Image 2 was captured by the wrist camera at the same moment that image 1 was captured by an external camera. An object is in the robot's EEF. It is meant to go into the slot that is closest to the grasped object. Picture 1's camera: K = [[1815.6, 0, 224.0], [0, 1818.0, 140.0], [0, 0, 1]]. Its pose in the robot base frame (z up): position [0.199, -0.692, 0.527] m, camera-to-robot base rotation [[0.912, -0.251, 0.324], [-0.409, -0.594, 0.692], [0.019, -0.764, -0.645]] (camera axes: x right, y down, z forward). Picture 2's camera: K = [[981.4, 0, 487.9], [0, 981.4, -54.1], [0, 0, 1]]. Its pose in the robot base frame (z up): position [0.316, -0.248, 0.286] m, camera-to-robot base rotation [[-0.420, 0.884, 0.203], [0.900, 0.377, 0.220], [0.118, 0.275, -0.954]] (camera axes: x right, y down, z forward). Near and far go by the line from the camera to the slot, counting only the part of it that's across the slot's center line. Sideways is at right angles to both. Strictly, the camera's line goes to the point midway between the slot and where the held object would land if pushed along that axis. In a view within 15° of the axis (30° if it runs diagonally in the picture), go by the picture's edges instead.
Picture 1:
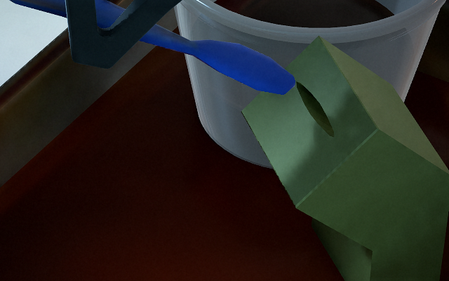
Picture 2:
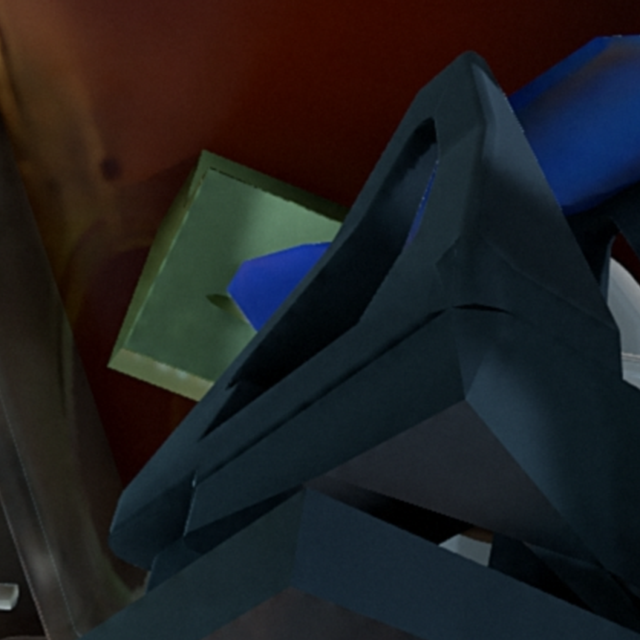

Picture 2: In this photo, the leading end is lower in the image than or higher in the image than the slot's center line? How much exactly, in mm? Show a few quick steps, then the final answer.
Leading end at (265,328), slot at (275,321)
Gap along the axis ≈ 25.2 mm
Pushed straight in, it lands at (244,340)
Its miss has a component of 20.6 px down in the image
Scale that way ≈ 4.52 px/mm
Offset = 20.6 / 4.52 = 4.6 mm
Final answer: lower, 4.6 mm
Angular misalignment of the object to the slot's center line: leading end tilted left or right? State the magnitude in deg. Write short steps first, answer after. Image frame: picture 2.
Leading end at (265,328)
50 mm back along its center line: (405,243)
If it were straight, that would be at (321,295)
The difference has a component of 86.2 px right
At about 5.4 px/mm, that's 86.2 / 5.4 = 16.0 mm
Its tail end leans asin(16.0 / 50) = 19° that way, so its leading end points left
Final answer: left, 19°
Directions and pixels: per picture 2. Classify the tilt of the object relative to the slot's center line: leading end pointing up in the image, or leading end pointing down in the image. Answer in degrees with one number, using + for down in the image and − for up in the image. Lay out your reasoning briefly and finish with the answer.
Leading end at (265,328)
50 mm back along its center line: (405,243)
If it were straight, that would be at (321,295)
The difference has a component of 62.0 px up in the image
At about 5.8 px/mm, that's 62.0 / 5.8 = 10.7 mm
Its tail end leans asin(10.7 / 50) = 12° that way, so its leading end points down in the image
Final answer: 12
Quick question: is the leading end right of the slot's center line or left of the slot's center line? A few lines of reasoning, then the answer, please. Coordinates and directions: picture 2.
Leading end at (265,328), slot at (275,321)
Gap along the axis ≈ 25.2 mm
Pushed straight in, it lands at (244,340)
Its miss has a component of 28.4 px left
Scale that way ≈ 4.23 px/mm
Offset = 28.4 / 4.23 = 6.7 mm
Final answer: left
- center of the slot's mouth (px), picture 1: (315,108)
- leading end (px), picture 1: (292,80)
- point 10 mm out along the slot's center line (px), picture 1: (299,99)
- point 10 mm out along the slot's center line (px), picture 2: (283,315)
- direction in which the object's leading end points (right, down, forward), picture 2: [-0.65, 0.53, 0.55]
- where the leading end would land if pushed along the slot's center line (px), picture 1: (331,106)
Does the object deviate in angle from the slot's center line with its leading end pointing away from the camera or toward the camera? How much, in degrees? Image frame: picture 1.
toward, 19°
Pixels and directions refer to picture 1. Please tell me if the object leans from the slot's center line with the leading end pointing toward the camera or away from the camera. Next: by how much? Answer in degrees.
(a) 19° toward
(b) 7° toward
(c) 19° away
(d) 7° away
a
